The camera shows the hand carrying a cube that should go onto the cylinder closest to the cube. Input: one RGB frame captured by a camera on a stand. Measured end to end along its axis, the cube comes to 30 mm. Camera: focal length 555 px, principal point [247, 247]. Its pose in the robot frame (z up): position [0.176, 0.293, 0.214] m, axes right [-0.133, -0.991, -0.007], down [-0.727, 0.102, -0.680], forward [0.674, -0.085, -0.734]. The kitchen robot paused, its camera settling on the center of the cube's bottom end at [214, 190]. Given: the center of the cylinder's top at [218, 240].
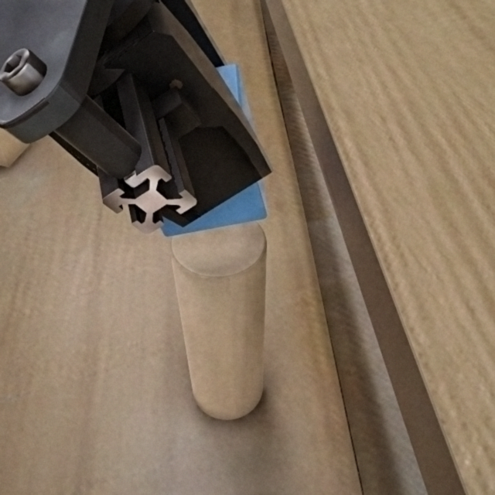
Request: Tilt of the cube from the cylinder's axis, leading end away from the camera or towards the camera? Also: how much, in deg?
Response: Away, 7 degrees
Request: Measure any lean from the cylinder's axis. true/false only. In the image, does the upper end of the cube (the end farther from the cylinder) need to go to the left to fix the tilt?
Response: false
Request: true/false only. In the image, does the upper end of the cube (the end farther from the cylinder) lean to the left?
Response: true
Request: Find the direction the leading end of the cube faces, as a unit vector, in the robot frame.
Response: [0.10, -0.22, -0.97]
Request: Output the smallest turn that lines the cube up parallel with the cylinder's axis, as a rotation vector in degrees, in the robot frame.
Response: [13, 6, 0]
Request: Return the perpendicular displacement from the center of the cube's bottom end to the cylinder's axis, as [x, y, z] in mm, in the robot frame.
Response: [-0.5, -0.2, 0.0]
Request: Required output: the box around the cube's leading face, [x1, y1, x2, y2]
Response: [164, 146, 268, 238]
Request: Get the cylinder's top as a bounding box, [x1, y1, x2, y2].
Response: [170, 207, 266, 277]
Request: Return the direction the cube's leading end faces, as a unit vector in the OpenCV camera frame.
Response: [0.21, 0.56, 0.80]
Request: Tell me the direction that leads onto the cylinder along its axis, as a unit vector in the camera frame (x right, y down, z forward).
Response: [0.01, 0.68, 0.73]
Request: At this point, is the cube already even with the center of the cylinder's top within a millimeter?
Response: No
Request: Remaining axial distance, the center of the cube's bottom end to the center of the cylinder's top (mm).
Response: 19.6 mm
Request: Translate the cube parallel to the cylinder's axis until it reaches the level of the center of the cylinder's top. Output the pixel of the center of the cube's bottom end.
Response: [217, 239]
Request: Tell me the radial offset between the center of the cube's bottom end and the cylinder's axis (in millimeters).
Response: 0.5 mm
